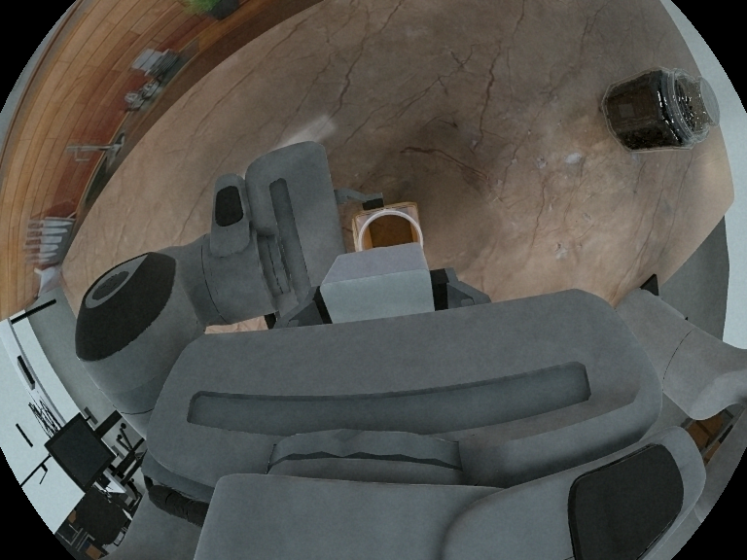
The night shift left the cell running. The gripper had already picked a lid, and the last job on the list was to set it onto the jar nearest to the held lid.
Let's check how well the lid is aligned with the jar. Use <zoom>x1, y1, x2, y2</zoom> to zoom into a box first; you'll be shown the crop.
<zoom>300, 160, 490, 350</zoom>
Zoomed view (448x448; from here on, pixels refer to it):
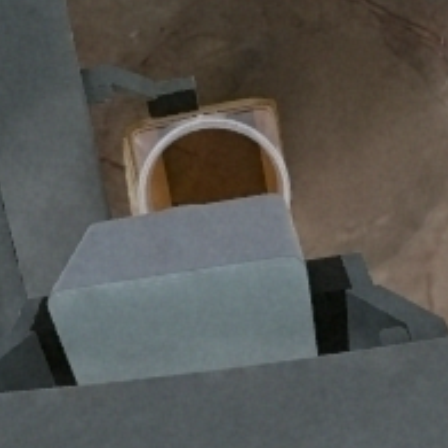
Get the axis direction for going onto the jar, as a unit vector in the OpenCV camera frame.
[0.05, -0.28, 0.96]
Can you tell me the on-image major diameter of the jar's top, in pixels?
150 px
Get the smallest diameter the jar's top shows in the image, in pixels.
147 px
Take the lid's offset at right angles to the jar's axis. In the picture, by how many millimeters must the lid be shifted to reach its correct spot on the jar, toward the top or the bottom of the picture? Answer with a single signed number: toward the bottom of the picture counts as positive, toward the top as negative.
-19.0 mm
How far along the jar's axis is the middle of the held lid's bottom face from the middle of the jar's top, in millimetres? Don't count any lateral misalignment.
Unclear when looking along the axis: roughly 31 to 53 mm. A look from the side would settle it.
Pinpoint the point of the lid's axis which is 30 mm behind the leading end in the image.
(196, 366)
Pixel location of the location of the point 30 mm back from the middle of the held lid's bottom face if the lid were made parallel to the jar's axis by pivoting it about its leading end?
(200, 333)
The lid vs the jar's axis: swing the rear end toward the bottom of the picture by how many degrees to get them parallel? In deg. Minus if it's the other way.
-16.3
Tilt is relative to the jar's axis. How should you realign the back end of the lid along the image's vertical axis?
Tilt it up
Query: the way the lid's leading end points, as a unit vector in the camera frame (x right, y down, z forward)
[0.08, -0.53, 0.84]
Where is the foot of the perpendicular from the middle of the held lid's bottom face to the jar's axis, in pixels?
(216, 222)
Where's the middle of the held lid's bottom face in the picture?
(202, 293)
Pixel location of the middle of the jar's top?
(214, 197)
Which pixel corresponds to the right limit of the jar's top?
(290, 199)
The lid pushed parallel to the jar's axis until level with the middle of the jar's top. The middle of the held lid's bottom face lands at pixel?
(203, 255)
